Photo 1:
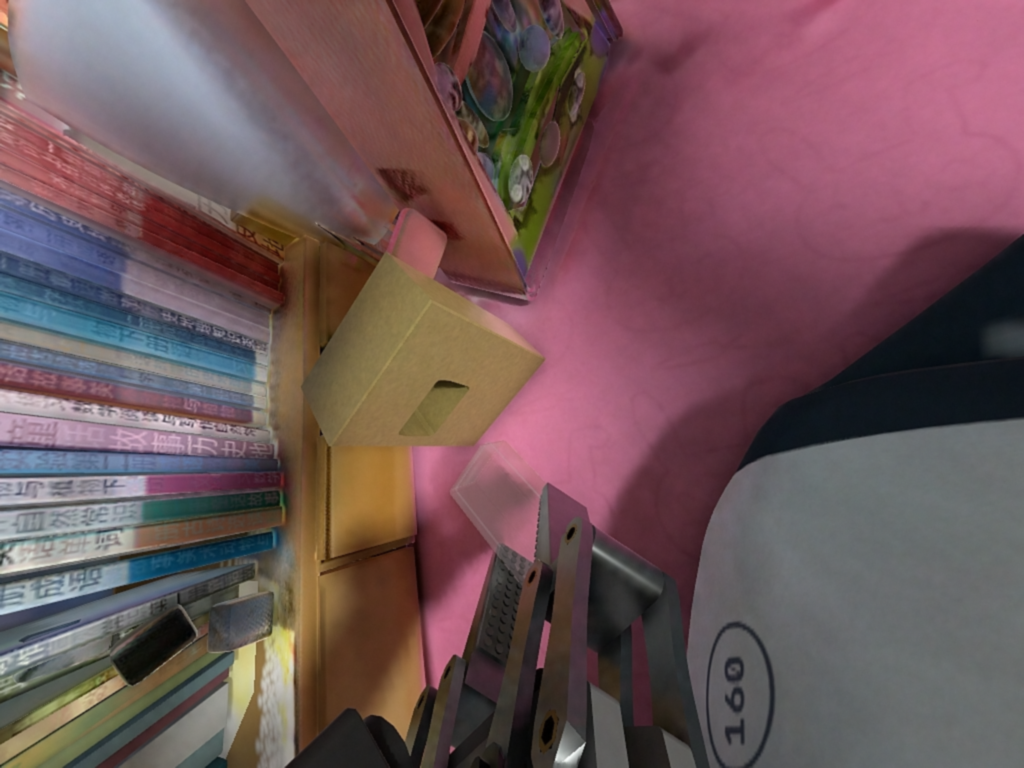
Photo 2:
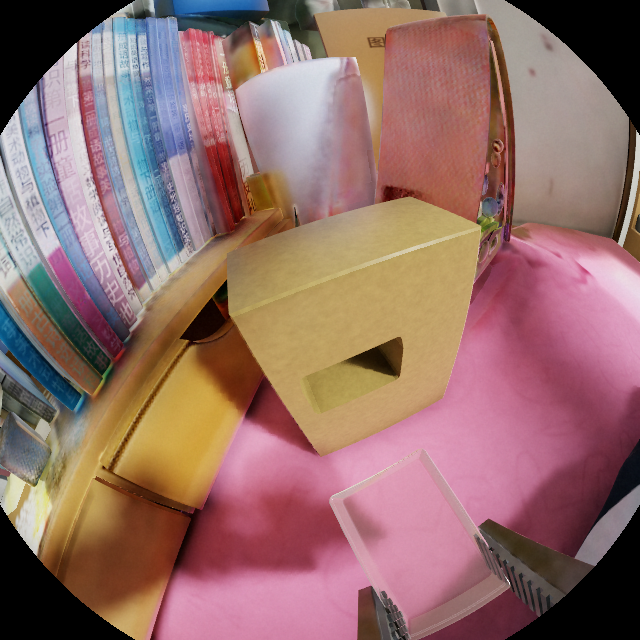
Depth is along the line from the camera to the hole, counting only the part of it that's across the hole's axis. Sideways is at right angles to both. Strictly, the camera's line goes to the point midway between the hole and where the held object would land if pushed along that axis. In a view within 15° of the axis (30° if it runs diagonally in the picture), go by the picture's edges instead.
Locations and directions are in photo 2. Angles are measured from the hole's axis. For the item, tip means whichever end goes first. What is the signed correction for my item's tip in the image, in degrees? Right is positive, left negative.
3°
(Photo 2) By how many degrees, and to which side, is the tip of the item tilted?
3° to the left
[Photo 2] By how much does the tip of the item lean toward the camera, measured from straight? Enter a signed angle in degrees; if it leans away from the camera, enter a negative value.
4°
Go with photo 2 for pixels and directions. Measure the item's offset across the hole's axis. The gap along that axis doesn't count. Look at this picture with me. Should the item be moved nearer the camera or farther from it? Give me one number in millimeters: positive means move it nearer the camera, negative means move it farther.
+13.8 mm
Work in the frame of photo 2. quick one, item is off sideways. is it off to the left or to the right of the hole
to the left
